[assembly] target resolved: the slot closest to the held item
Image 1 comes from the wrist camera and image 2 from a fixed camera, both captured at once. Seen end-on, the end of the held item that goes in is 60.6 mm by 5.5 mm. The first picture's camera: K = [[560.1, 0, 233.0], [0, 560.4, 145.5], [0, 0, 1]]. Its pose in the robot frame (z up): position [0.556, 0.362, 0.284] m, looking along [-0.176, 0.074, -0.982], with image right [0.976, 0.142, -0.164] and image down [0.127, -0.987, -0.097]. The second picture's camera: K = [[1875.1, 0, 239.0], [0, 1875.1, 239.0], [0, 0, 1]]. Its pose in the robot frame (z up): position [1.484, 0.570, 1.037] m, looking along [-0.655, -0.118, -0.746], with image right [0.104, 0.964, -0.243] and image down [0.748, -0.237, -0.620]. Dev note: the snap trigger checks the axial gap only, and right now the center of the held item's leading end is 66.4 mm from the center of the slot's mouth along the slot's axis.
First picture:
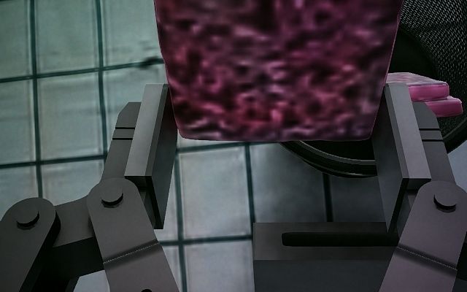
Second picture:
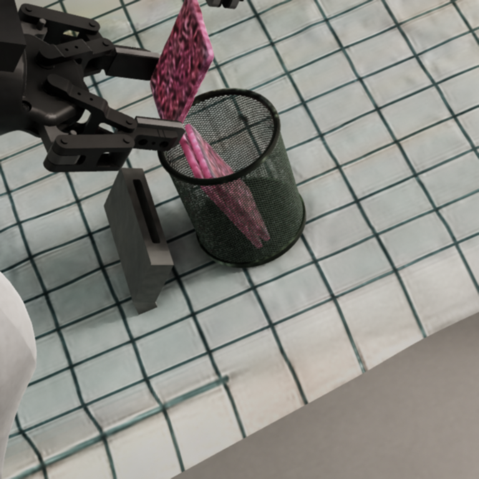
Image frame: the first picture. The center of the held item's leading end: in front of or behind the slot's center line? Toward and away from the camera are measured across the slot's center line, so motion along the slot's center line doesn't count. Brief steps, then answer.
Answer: The first picture: leading end at (274, 137), slot at (358, 239)
The second picture: leading end at (160, 113), slot at (146, 210)
Let g be the gap along the axis, d the offset away from the first picture's camera, and s the offset to the right in the first picture
s ≈ -32.9 mm
In the first picture it looks 24.1 mm out along the axis: 0.51 g + 0.85 d + 0.12 s = 24.1
In the second picture it looks 67.0 mm out along the axis: 0.72 g + 0.27 d - 0.64 s = 67.0
Solving: g = 66.4 mm, d = -6.8 mm
=> In front

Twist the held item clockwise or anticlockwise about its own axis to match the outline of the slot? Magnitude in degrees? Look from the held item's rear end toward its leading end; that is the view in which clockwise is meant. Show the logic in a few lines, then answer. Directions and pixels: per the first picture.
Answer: Across its leading end, its midline runs from (183, 137) to (367, 137)
Matched to the slot, that would run from (183, 138) to (367, 136)
So it's rolled about 1° clockwise
=> 1° anticlockwise
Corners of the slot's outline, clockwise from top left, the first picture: (281, 232), (434, 231), (438, 246), (281, 246)
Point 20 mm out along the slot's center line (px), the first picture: (364, 212)
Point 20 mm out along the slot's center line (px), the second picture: (154, 192)
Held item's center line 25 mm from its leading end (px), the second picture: (171, 89)
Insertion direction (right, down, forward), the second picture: [-0.34, 0.65, 0.68]
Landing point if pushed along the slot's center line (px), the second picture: (133, 176)
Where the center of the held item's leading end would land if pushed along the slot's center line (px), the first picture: (274, 243)
